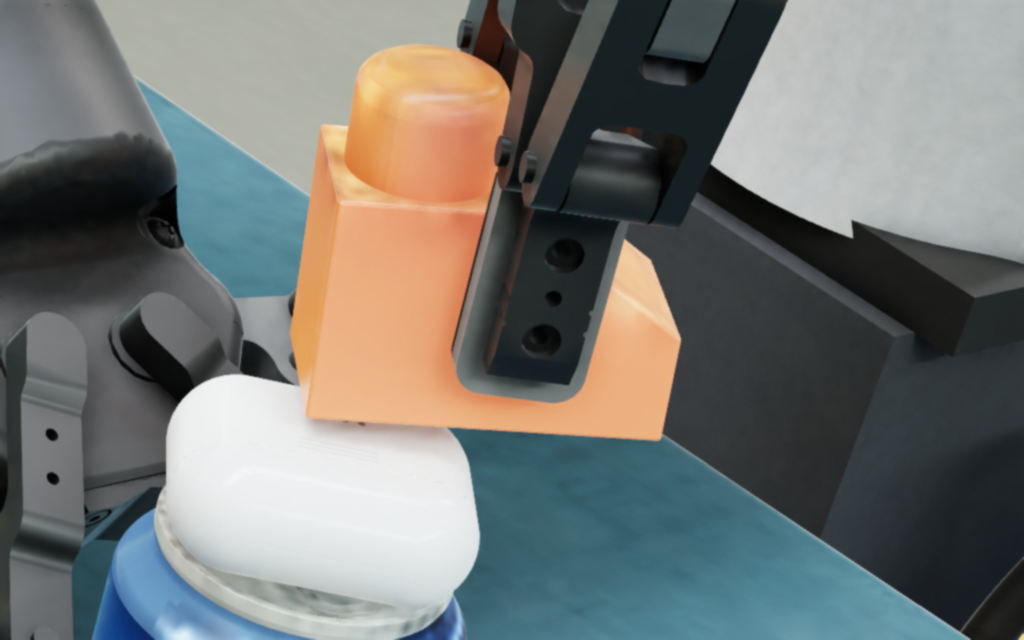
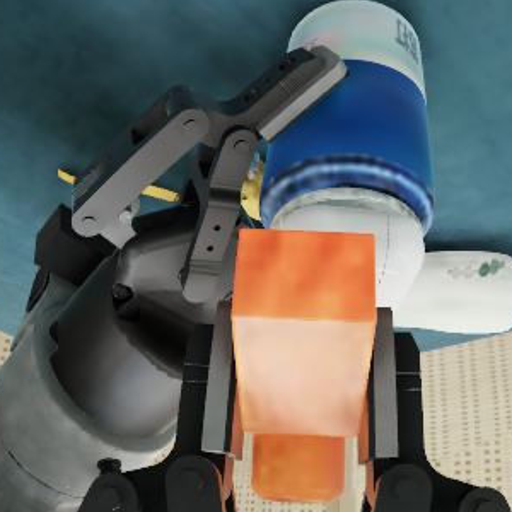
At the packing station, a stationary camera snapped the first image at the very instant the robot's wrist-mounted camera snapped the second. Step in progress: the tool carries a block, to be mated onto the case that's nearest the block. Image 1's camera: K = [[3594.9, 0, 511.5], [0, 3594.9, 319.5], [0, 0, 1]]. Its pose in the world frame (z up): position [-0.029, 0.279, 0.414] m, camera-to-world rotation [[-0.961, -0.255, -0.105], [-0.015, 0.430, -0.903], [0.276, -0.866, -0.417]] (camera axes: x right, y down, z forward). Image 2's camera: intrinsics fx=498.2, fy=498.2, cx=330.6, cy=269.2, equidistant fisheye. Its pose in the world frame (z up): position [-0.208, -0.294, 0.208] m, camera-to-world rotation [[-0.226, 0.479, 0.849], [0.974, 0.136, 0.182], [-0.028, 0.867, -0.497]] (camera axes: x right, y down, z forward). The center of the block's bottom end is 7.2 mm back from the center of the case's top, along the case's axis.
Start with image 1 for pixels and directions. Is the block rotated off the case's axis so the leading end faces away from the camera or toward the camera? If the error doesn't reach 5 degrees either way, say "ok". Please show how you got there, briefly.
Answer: Leading end at (473, 387)
10 mm back along its center line: (482, 337)
If it were straight, that would be at (489, 337)
The difference has a component of 1.1 px toward the camera
At about 2.48 px/mm, that's 1.1 / 2.48 = 0.4 mm
Its tail end leans asin(0.4 / 10) = 2° that way, so its leading end points away from the camera
So: ok
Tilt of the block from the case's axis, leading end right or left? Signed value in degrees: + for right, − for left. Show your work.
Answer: Leading end at (473, 387)
10 mm back along its center line: (482, 337)
If it were straight, that would be at (489, 337)
The difference has a component of 6.9 px left
At about 5.85 px/mm, that's 6.9 / 5.85 = 1.2 mm
Its tail end leans asin(1.2 / 10) = 7° that way, so its leading end points right
So: 7
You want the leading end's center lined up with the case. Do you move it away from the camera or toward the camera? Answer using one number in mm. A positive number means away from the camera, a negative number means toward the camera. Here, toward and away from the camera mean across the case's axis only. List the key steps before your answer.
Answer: Image 1: leading end at (473, 387), case at (337, 435)
Image 2: leading end at (306, 281), case at (344, 298)
Let g be the gap along the axis, d the offset away from image 1's camera, and s the offset to the right in image 1
s ≈ 19.6 mm
In image 1 it looks 14.5 mm out along the axis: 0.89 g + 0.46 d - 0.01 s = 14.5
In image 2 it looks -10.5 mm across the axis (right is positive): -0.94 d + 0.33 s = -10.5
Solving: g = 7.2 mm, d = 18.1 mm
So: -18.1
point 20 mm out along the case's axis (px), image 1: (368, 332)
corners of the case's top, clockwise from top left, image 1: (217, 363), (448, 412), (462, 510), (220, 460)
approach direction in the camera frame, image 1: [-0.28, 0.87, 0.42]
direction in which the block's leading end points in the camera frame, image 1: [-0.16, 0.88, 0.46]
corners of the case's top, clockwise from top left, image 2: (295, 261), (412, 271), (382, 326), (288, 319)
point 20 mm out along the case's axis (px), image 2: (343, 357)
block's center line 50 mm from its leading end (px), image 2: (299, 469)
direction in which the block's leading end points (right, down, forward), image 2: [0.02, -0.92, 0.38]
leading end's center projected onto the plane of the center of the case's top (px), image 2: (307, 258)
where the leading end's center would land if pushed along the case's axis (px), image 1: (461, 423)
